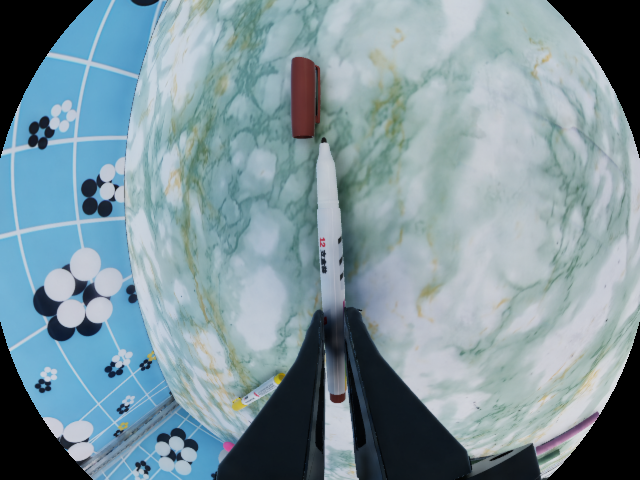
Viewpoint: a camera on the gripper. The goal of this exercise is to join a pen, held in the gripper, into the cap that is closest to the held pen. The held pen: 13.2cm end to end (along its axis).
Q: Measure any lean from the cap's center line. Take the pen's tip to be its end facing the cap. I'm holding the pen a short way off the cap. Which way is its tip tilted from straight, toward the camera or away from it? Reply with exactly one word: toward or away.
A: away
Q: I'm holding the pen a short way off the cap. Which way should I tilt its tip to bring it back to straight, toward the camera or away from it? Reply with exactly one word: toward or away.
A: toward
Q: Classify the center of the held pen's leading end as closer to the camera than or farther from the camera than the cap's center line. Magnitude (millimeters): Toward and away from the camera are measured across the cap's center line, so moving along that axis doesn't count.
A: Unclear from this view: somewhere between 12.0 mm closer and 1.0 mm farther. A closer look or another angle would help.
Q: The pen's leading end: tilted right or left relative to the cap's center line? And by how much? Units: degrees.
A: left, 3°
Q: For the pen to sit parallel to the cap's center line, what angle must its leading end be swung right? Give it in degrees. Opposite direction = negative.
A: 3
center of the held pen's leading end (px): (323, 137)
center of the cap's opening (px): (303, 137)
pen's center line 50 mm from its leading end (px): (330, 249)
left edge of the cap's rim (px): (293, 137)
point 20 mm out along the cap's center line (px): (303, 178)
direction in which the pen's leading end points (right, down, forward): [-0.06, -1.00, -0.06]
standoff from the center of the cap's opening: 1.1 mm
